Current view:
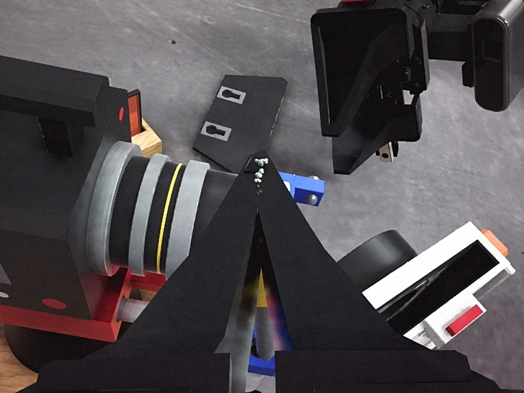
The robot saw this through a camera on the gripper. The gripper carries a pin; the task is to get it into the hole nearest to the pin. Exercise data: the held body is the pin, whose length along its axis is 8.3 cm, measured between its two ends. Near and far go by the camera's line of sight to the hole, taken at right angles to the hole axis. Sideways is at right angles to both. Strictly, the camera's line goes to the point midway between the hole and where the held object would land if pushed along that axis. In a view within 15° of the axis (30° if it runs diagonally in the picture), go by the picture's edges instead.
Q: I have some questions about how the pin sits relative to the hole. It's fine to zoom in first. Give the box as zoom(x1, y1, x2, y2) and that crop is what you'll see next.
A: zoom(220, 293, 320, 393)
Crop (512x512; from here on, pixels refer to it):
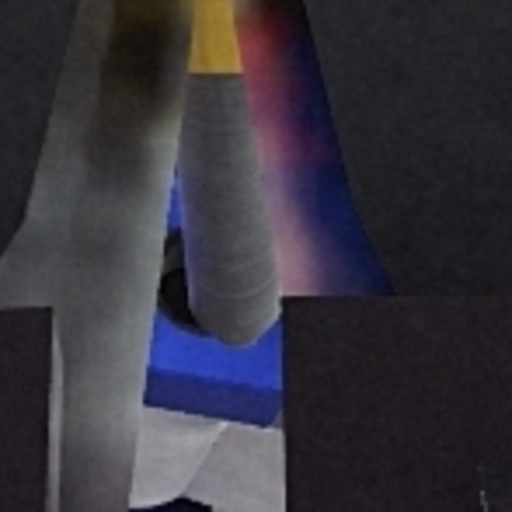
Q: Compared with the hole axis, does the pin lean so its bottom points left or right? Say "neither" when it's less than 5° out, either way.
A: Right
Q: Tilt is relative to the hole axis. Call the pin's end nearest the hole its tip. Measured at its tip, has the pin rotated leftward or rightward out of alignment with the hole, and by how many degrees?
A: Rightward, 12°
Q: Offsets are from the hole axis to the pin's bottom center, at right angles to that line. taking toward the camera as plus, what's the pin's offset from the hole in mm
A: +6.5 mm
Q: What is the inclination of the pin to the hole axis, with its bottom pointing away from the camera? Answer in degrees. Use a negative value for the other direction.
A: -1
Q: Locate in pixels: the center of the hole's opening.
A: [206, 278]
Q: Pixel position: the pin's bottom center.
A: [238, 323]
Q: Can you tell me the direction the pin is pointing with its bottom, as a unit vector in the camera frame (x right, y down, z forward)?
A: [0.03, 0.65, 0.76]
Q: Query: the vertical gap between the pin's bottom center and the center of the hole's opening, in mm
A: 12.0
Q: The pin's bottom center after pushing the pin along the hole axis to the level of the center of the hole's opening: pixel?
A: [214, 372]
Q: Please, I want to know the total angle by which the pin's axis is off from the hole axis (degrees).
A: 12
